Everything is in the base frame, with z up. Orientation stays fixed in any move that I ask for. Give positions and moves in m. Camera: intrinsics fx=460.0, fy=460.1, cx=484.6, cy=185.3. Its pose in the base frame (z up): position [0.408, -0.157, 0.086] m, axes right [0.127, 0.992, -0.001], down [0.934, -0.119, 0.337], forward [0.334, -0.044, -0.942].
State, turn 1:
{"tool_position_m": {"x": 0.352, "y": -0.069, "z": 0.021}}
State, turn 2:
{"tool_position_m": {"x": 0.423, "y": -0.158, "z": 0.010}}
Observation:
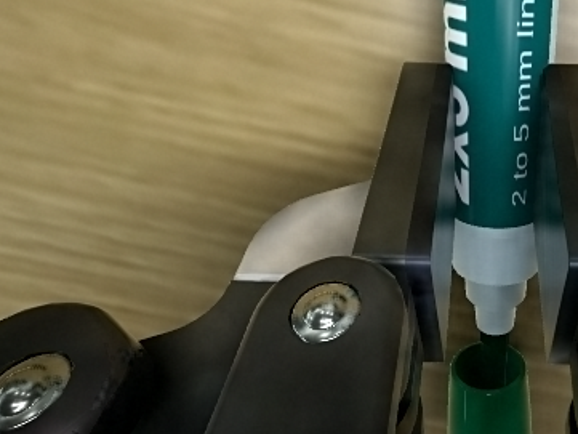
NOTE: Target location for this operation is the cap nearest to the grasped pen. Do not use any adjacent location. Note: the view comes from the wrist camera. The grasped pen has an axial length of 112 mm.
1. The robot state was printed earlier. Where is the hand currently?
{"x": 0.423, "y": -0.158, "z": 0.010}
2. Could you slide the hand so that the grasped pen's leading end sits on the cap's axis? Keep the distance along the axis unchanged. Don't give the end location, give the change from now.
{"x": 0.000, "y": -0.002, "z": -0.002}
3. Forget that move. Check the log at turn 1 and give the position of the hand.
{"x": 0.352, "y": -0.069, "z": 0.021}
